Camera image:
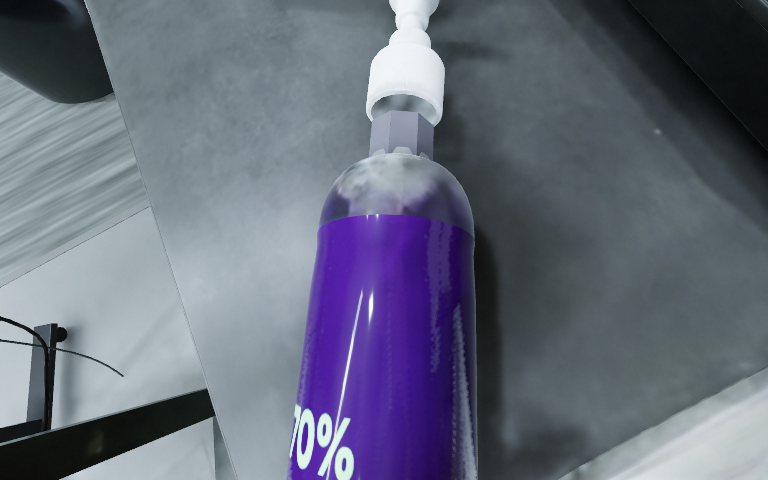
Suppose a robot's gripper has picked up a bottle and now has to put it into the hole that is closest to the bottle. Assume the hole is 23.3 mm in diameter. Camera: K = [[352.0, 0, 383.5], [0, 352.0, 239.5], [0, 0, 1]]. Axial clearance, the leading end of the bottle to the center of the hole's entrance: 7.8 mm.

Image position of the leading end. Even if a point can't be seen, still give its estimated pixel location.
(401, 130)

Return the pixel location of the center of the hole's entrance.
(403, 114)

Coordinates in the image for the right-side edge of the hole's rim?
(437, 117)

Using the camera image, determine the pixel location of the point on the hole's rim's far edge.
(402, 132)

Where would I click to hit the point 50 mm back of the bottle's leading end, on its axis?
(393, 274)

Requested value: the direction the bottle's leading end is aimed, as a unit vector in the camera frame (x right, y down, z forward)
[0.06, -0.95, 0.30]

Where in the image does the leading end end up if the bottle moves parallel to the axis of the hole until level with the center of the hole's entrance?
(403, 110)

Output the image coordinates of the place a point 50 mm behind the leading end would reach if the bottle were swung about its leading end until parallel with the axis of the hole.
(389, 275)

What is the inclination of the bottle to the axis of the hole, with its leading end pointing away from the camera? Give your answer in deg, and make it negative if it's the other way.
+4

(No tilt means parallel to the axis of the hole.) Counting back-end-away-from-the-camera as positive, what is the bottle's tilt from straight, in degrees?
-4 degrees

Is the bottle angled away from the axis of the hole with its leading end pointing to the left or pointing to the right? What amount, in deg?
left, 2°

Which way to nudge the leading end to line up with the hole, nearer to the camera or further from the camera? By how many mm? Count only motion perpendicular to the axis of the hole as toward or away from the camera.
further, 3 mm

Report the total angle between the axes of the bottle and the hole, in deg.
4°
